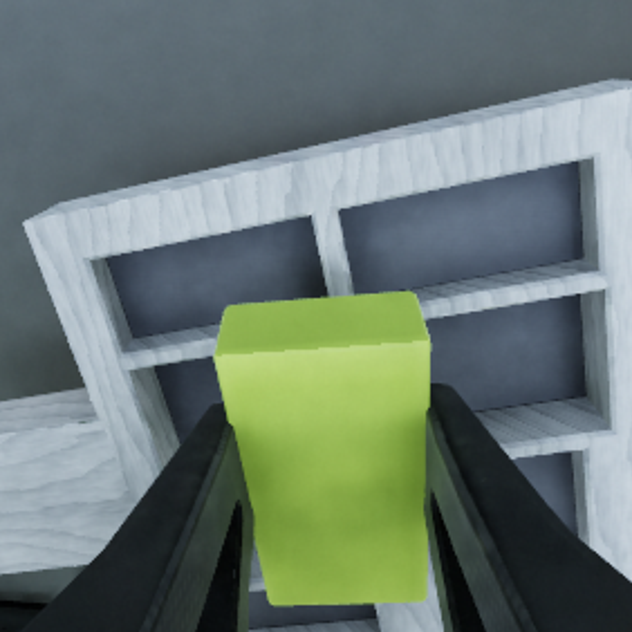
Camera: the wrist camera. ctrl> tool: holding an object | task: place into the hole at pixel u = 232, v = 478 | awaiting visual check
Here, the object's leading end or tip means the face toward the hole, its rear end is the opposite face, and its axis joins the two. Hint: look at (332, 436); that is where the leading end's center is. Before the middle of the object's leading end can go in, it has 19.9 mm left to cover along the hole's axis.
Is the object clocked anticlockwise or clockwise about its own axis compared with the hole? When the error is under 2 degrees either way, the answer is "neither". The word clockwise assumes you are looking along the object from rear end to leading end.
clockwise
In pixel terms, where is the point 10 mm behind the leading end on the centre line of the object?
(335, 482)
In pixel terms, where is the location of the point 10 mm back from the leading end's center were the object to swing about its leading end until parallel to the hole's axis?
(332, 474)
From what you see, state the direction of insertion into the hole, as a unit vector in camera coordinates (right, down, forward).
[0.09, -0.35, 0.93]
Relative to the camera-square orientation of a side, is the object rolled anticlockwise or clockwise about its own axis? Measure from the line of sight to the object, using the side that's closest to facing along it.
anticlockwise
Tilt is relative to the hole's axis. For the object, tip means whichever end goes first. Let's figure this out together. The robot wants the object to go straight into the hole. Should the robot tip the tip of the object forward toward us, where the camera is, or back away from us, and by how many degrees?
Back away from us, 10 degrees.
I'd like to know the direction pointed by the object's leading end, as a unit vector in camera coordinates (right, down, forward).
[0.05, -0.51, 0.86]
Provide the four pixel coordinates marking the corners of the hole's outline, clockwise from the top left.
(124, 370), (272, 346), (330, 574), (200, 586)
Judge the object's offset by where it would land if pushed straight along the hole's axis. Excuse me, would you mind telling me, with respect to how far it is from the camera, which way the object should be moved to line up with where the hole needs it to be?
Farther from the camera
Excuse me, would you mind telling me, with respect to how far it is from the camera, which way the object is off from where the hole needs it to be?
Too near the camera
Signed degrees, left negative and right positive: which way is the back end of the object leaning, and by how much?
+4°
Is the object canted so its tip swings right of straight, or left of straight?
Left
